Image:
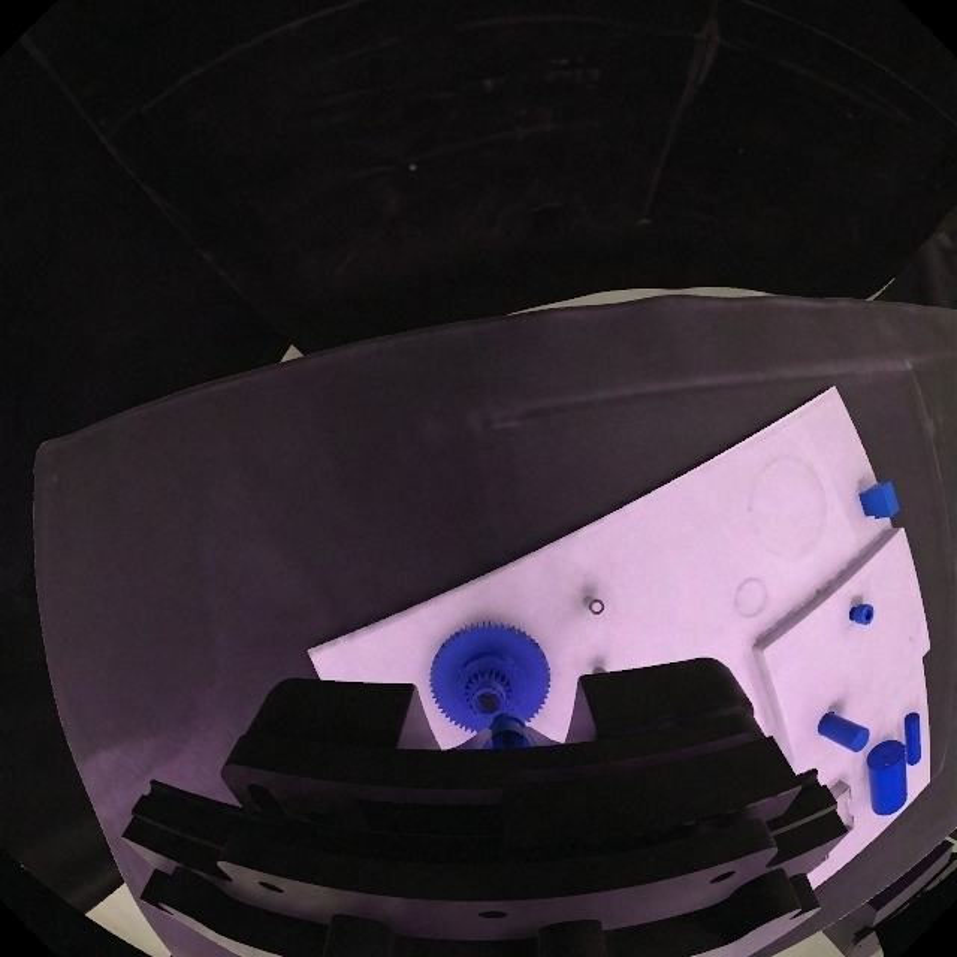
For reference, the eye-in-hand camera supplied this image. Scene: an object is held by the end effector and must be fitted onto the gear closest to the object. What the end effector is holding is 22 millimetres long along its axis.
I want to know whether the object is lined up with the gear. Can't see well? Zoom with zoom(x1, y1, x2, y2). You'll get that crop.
zoom(420, 640, 570, 790)
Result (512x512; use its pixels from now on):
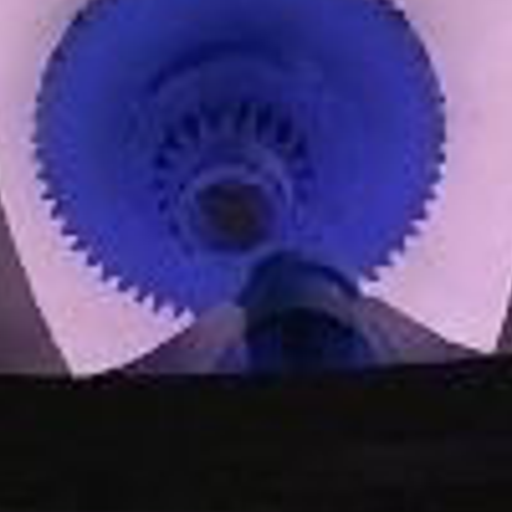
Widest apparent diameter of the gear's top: 119 px
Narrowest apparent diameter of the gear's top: 107 px
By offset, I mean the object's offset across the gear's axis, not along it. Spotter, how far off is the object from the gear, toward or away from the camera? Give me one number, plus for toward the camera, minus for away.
-1.5 mm
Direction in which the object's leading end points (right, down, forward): [0.06, 0.10, 0.99]
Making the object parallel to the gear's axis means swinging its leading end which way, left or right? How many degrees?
1° left
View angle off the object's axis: 27°
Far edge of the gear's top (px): (230, 268)
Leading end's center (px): (299, 302)
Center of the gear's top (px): (230, 215)
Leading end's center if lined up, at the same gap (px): (225, 291)
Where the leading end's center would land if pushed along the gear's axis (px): (294, 225)
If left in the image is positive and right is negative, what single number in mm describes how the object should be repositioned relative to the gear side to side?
+8.2 mm
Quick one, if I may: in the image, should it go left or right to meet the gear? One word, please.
left
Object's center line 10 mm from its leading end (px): (299, 342)
